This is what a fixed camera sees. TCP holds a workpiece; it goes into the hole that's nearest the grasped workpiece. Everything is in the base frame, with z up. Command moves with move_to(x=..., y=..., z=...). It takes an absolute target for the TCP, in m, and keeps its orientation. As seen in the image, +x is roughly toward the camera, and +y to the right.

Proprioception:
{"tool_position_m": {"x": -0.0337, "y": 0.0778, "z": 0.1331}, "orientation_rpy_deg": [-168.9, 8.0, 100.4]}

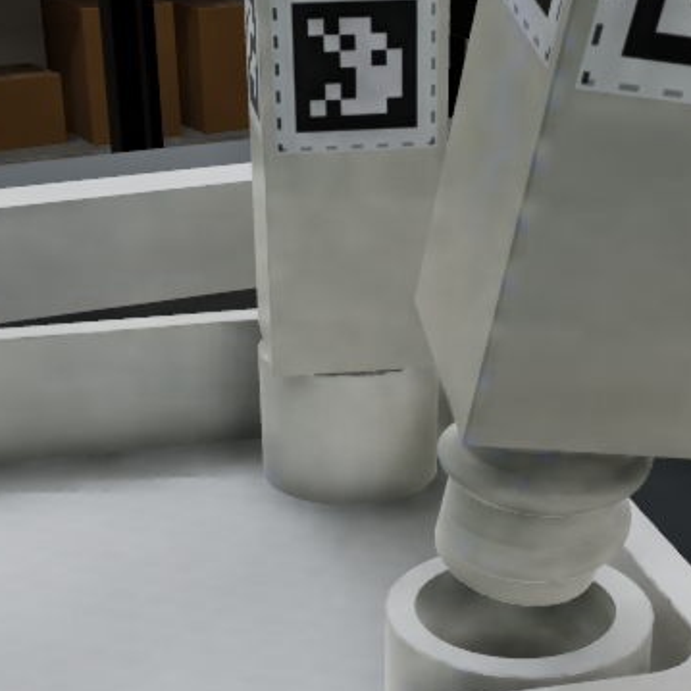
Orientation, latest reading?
[-168.9, 8.0, 100.4]

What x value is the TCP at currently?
-0.0337 m

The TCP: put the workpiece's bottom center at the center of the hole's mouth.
move_to(x=-0.0317, y=0.0780, z=0.1274)
